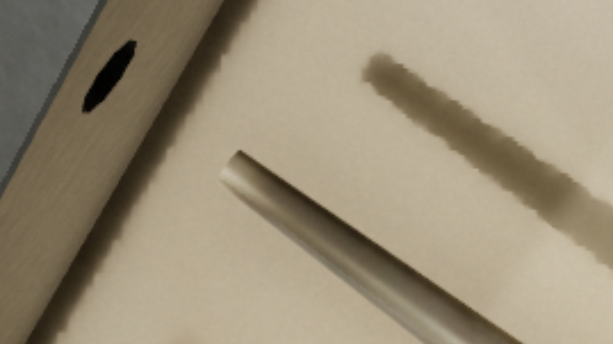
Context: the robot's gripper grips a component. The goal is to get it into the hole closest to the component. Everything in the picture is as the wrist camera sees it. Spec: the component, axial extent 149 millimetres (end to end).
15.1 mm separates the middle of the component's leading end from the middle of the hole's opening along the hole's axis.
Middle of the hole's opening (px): (109, 76)
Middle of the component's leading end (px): (228, 165)
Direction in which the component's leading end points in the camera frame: [-0.81, -0.59, 0.06]
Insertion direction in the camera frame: [-0.81, -0.58, 0.05]
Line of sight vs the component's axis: 82 degrees
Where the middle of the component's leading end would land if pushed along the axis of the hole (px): (103, 76)
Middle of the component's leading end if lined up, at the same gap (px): (233, 165)
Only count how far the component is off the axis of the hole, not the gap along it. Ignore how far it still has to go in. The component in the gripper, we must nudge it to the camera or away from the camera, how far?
Away from the camera, 2.2 mm.
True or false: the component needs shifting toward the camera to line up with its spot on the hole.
False
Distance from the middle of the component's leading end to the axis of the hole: 2.2 mm
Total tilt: 1 degree
